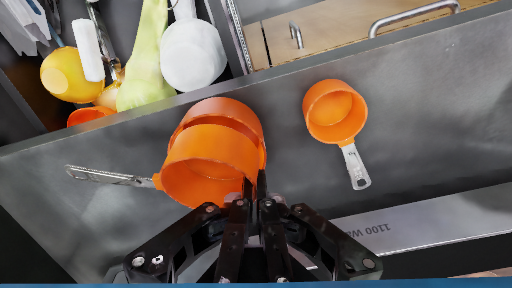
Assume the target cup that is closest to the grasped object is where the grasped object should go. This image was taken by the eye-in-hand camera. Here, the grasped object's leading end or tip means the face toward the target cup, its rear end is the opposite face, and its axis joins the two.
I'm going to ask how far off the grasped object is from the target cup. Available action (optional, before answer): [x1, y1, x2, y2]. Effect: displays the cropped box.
[130, 20, 330, 220]
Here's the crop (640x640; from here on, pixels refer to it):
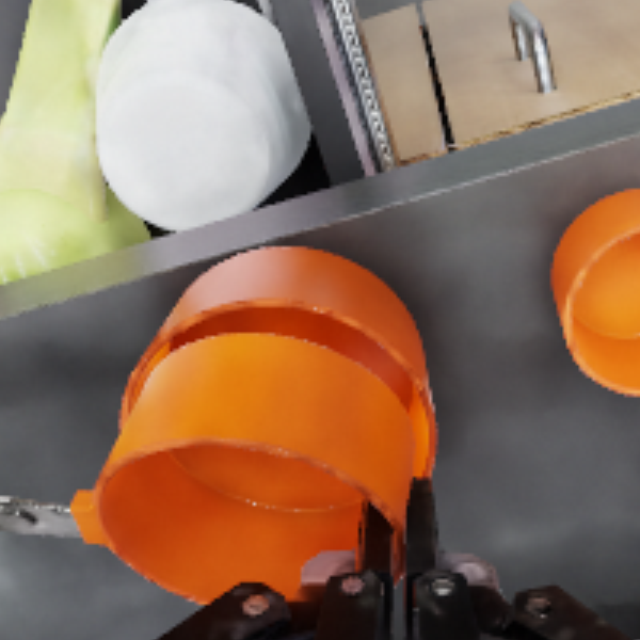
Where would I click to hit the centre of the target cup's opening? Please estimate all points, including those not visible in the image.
(279, 444)
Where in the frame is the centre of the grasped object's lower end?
(279, 429)
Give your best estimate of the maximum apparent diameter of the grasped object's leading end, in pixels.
276 px
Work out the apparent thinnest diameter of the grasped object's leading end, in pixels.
172 px
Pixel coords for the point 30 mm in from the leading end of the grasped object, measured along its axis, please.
(254, 526)
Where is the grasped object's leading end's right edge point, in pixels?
(411, 459)
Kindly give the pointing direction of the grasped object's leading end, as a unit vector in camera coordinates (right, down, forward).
[0.10, -0.74, 0.67]
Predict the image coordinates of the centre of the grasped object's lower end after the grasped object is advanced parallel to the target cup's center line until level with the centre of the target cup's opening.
(285, 398)
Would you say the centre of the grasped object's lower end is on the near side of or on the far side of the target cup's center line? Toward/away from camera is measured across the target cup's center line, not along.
Near side
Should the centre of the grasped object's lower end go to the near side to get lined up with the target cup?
No
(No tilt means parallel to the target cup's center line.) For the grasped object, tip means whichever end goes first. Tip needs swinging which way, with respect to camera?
Away from the camera.
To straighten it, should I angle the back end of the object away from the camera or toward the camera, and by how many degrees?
Toward the camera, 19 degrees
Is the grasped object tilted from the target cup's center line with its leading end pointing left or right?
Right
